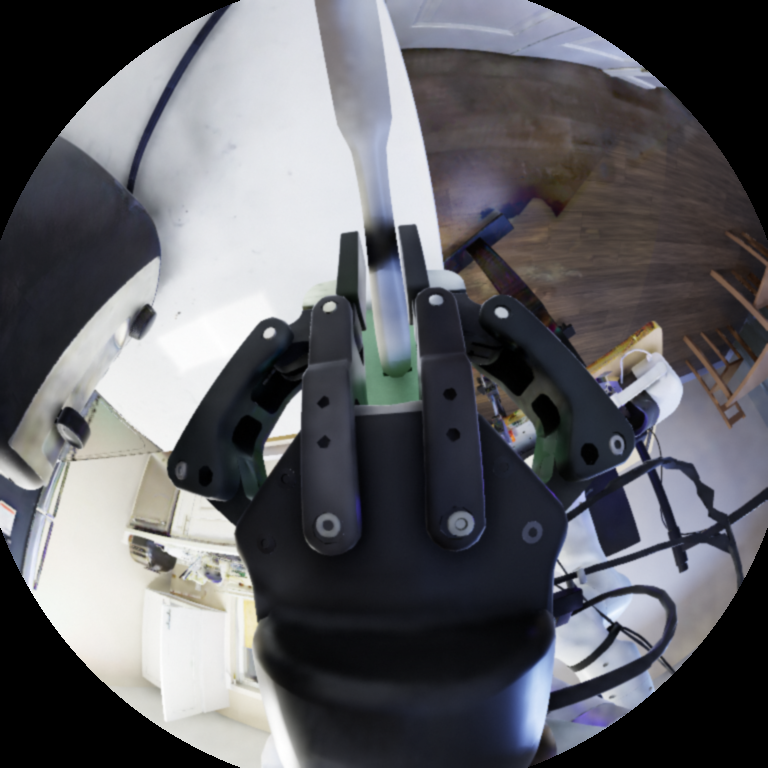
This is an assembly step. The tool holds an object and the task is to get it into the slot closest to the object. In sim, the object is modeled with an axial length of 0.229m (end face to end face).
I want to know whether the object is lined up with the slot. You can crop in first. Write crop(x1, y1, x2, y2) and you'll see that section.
crop(310, 280, 440, 410)
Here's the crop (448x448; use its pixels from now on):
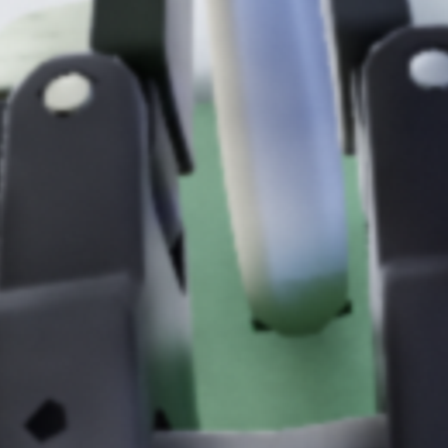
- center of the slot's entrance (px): (301,317)
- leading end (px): (301,331)
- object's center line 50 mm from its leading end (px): (271,81)
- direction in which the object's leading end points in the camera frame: [0.11, 0.66, 0.74]
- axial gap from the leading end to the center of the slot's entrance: 2.3 mm
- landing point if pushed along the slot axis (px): (303,340)
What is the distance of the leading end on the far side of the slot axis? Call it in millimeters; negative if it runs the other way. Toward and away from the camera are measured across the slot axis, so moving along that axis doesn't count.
-5.4
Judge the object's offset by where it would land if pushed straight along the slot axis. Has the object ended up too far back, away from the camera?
No
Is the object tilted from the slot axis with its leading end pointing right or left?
left
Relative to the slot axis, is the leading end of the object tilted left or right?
left
